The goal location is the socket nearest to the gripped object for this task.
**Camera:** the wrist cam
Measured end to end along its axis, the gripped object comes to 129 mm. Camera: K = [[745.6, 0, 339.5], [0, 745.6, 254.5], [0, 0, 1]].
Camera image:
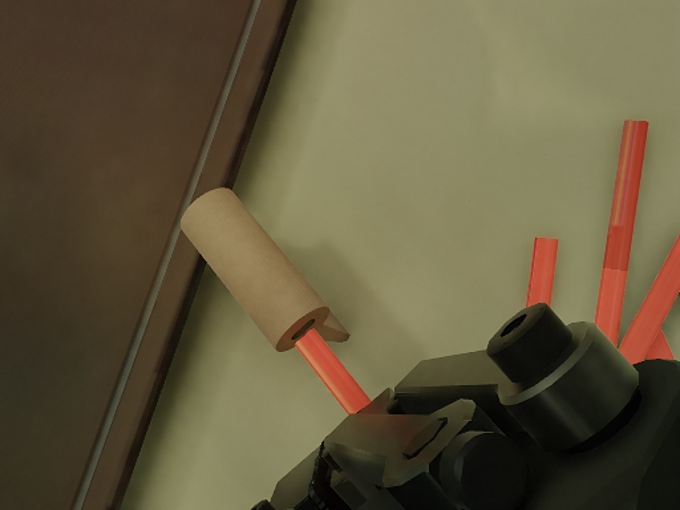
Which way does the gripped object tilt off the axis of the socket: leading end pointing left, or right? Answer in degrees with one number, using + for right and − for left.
1

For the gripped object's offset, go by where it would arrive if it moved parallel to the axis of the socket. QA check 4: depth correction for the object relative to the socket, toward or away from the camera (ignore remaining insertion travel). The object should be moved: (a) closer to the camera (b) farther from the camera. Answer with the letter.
b

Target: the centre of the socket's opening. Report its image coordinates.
[303, 329]

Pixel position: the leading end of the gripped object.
[304, 337]

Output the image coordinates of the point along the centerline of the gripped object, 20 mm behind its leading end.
[353, 399]

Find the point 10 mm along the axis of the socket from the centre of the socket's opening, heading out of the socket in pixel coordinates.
[327, 358]

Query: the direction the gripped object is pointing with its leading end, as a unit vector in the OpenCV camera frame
[-0.60, -0.71, 0.35]

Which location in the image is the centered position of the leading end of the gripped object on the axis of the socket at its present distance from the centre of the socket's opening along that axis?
[310, 338]

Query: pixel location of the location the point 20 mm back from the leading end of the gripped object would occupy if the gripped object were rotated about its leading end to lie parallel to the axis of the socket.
[354, 399]

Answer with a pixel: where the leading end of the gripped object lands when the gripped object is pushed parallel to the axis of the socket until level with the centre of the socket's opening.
[297, 327]
